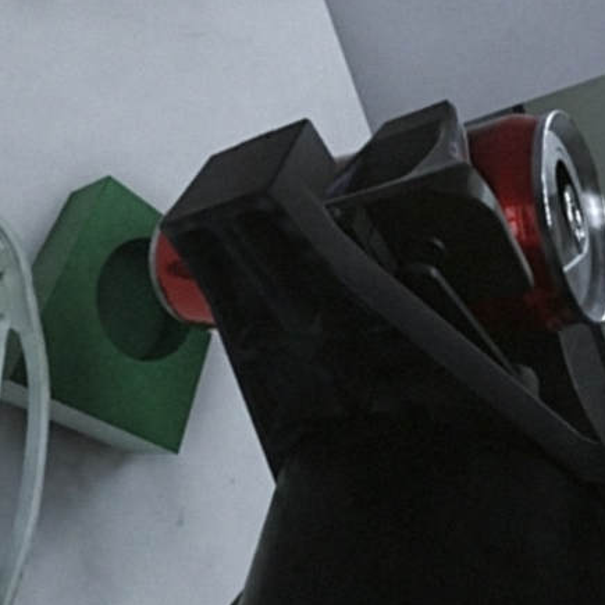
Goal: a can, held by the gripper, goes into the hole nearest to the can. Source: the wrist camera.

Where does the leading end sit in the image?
(201, 260)

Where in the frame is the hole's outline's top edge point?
(137, 237)

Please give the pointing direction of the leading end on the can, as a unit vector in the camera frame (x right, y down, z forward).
[-0.75, 0.18, 0.64]

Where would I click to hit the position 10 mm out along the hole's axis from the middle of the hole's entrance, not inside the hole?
(163, 294)

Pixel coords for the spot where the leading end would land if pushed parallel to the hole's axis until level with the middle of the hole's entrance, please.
(123, 281)

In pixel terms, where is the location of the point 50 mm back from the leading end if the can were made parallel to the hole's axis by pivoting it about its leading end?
(294, 235)

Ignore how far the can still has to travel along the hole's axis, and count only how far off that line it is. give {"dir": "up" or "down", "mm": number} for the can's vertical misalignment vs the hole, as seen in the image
{"dir": "up", "mm": 10}

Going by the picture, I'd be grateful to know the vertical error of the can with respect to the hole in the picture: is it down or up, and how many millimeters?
Up, 10 mm

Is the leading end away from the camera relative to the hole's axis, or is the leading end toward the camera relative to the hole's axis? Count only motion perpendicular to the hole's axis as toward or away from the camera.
toward

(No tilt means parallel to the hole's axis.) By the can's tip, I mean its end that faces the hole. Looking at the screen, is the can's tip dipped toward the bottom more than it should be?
No

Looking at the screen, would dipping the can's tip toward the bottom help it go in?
Yes

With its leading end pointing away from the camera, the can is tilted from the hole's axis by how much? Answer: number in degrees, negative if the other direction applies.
+3.7

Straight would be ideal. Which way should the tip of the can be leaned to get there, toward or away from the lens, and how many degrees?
Toward the lens, 3.7°

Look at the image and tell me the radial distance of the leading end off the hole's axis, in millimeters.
17 mm
